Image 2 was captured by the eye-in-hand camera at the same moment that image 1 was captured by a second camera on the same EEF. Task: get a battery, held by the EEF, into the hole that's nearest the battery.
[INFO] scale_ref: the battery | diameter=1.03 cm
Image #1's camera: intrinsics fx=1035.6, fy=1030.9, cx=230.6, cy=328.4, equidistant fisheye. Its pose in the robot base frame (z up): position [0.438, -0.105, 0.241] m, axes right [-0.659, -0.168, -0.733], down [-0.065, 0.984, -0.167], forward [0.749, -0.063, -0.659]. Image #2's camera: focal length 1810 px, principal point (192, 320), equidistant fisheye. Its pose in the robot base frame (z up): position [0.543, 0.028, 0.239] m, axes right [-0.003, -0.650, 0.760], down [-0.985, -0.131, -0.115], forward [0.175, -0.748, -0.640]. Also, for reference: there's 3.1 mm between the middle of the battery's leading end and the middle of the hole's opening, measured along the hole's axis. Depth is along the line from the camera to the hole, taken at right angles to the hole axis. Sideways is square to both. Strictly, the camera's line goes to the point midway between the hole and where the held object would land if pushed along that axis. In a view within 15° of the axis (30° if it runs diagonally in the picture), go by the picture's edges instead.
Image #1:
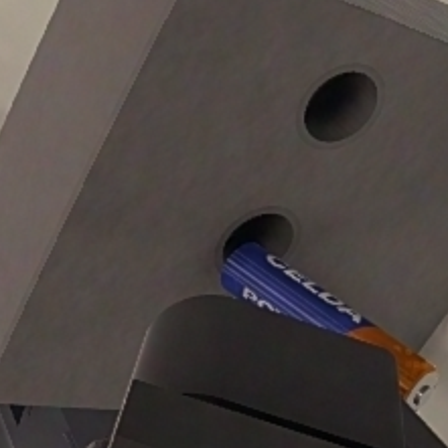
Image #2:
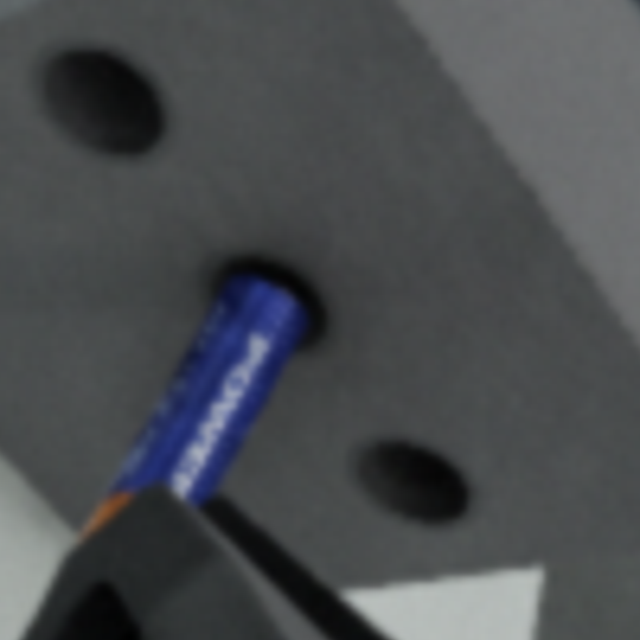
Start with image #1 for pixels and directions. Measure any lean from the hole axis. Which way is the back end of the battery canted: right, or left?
It's canted right.

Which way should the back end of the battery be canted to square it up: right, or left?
It should be canted left.

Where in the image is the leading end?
(238, 264)

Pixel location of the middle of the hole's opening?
(258, 244)

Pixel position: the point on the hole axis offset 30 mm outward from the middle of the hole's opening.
(333, 353)

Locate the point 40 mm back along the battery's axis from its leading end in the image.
(404, 382)

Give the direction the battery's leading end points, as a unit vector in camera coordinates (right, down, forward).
[-0.69, -0.52, 0.51]

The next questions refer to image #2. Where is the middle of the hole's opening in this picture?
(267, 304)

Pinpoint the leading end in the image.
(271, 295)

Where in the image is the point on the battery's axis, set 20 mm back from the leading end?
(186, 447)

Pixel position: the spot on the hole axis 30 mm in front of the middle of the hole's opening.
(160, 498)

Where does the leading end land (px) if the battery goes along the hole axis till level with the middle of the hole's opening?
(281, 277)

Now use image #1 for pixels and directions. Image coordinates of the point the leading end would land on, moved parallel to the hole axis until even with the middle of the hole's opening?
(231, 254)

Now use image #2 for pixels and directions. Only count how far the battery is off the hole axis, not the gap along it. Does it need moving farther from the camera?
Yes.

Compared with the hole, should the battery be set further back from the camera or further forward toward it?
Further back
